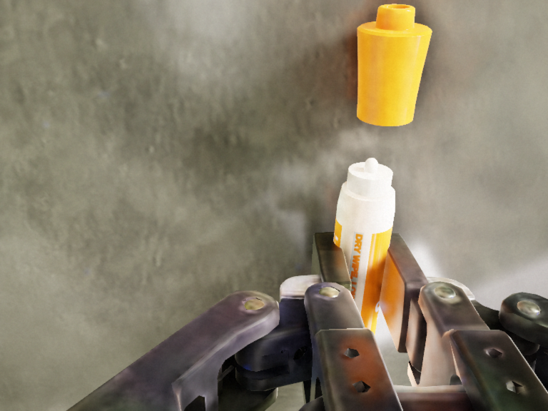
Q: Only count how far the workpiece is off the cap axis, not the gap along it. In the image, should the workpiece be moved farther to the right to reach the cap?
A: Yes
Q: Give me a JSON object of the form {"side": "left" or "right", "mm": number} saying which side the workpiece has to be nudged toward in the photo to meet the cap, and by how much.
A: {"side": "right", "mm": 2.2}
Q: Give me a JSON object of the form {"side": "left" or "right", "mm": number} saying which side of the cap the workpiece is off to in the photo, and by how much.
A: {"side": "left", "mm": 2.2}
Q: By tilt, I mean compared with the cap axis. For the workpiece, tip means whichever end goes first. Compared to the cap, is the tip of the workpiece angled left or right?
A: Right.
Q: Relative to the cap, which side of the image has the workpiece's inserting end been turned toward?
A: Right
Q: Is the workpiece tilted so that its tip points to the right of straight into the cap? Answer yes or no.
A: yes
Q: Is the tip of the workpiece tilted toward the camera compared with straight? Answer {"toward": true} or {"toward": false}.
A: {"toward": false}
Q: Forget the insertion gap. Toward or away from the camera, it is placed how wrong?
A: Too much toward the camera
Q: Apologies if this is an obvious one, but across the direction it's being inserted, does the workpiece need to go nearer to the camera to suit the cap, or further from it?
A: further
